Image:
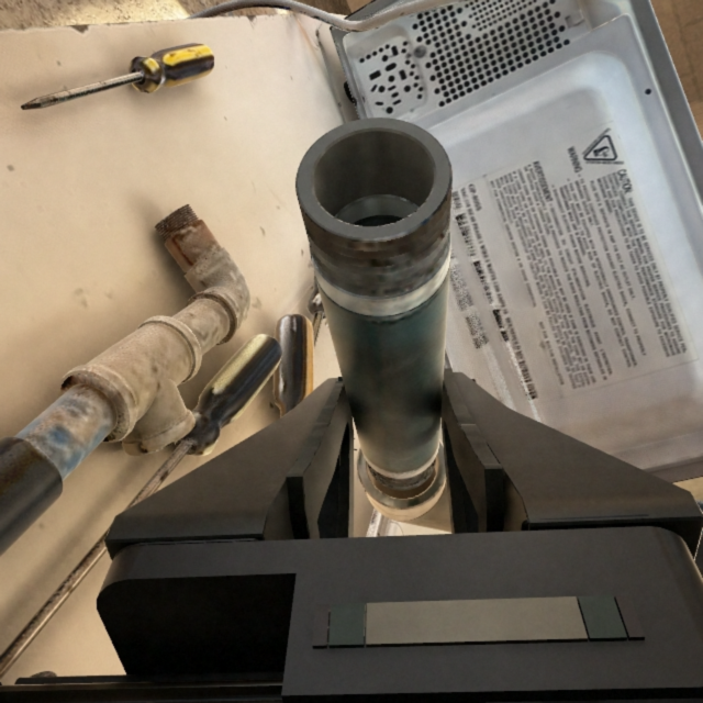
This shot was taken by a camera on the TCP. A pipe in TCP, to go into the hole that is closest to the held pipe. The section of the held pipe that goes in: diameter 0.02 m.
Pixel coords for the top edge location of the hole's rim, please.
(401, 428)
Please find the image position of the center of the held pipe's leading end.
(401, 456)
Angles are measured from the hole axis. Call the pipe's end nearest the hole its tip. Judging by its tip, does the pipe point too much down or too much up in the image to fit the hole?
down
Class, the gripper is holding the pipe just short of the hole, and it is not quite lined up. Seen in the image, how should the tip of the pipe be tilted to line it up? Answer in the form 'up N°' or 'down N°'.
up 5.4°
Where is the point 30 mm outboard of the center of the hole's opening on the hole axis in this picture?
(399, 439)
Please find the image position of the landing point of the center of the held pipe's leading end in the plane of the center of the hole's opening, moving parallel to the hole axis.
(402, 462)
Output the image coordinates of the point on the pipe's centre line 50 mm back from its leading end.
(394, 389)
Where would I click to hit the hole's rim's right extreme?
(437, 462)
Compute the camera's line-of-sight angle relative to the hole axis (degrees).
11.4 degrees
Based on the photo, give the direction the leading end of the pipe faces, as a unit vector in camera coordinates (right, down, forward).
[0.10, 0.44, 0.89]
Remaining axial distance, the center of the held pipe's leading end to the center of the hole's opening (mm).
Unclear from nearly end-on: about 0 to 21 mm. A look from the side would settle it.
